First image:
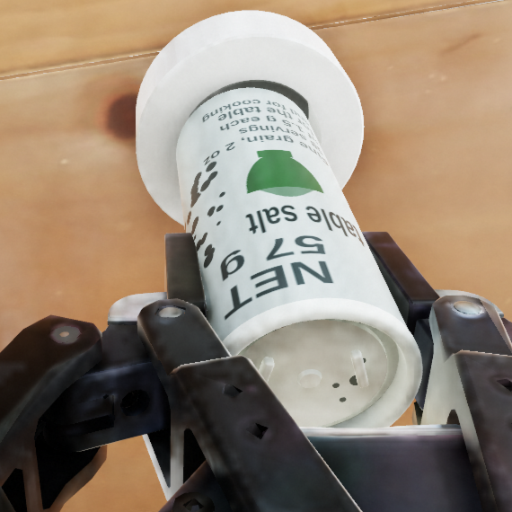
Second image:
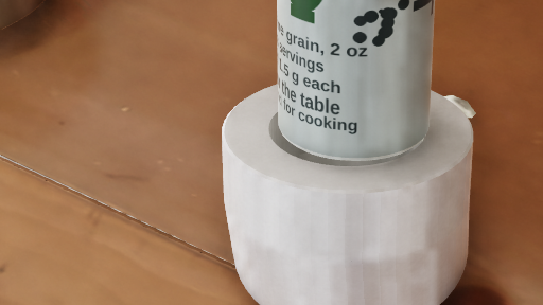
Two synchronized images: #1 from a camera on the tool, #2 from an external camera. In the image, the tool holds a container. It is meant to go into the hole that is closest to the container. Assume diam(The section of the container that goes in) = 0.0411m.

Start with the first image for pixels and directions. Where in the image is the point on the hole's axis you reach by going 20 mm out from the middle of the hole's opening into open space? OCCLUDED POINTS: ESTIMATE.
[260, 181]
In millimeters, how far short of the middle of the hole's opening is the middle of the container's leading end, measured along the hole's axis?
0.9 mm
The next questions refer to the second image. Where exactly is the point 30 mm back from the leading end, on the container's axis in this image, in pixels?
[355, 25]
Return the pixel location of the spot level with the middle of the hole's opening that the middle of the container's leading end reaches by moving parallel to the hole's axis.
[353, 129]
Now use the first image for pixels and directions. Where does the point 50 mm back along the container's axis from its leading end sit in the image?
[271, 249]
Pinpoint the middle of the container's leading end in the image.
[244, 150]
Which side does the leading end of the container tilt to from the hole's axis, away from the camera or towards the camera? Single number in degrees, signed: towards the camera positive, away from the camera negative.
0
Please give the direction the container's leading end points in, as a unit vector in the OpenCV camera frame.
[-0.05, -0.60, 0.80]
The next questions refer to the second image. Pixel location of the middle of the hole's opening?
[347, 127]
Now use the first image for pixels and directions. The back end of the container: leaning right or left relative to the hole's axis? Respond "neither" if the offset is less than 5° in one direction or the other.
neither
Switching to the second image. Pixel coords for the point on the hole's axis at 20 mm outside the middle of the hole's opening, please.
[347, 61]
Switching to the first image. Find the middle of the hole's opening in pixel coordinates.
[250, 147]
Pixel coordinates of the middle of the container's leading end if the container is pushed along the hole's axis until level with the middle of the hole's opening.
[243, 149]
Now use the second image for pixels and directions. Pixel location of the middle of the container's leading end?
[353, 126]
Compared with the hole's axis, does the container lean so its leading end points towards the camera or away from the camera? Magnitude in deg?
0°
